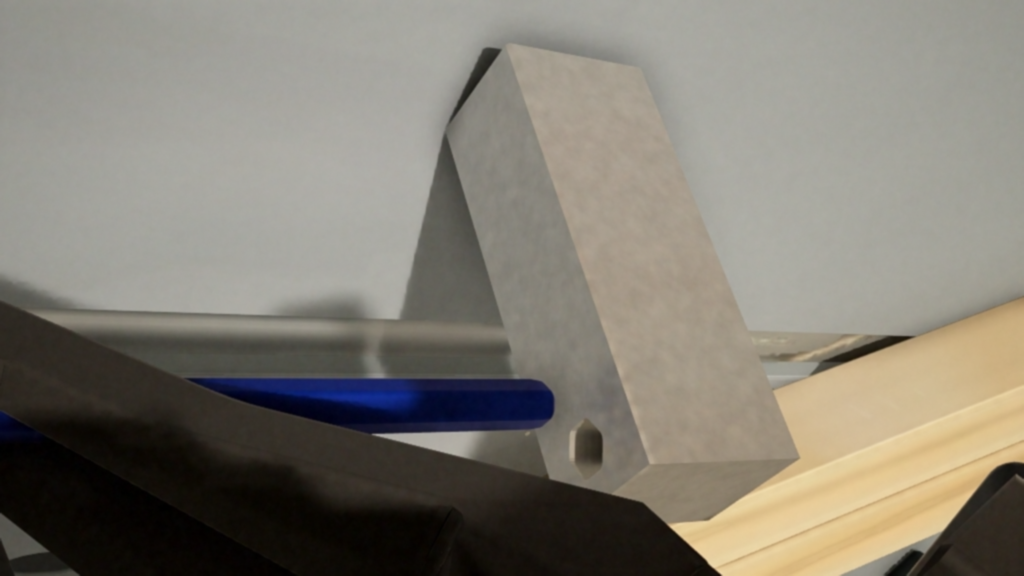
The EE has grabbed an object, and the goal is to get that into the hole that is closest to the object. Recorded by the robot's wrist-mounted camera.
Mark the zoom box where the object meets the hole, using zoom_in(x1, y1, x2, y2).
zoom_in(370, 260, 680, 570)
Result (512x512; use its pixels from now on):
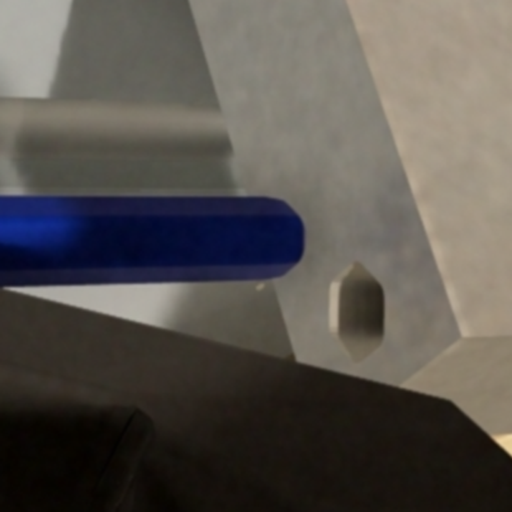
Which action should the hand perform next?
Move the object 6.0 mm down in the image and 1.5 mm closer to the camera. Then guide it straight in.
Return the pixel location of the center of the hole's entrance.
[356, 312]
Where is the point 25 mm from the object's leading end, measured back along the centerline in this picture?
[17, 241]
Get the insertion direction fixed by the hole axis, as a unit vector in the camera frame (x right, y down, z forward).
[0.84, 0.05, 0.55]
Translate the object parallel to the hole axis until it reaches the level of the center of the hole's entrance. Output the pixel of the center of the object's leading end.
[343, 237]
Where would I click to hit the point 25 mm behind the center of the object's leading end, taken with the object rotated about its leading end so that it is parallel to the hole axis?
[12, 239]
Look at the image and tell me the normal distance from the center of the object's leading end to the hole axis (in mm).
6.2 mm
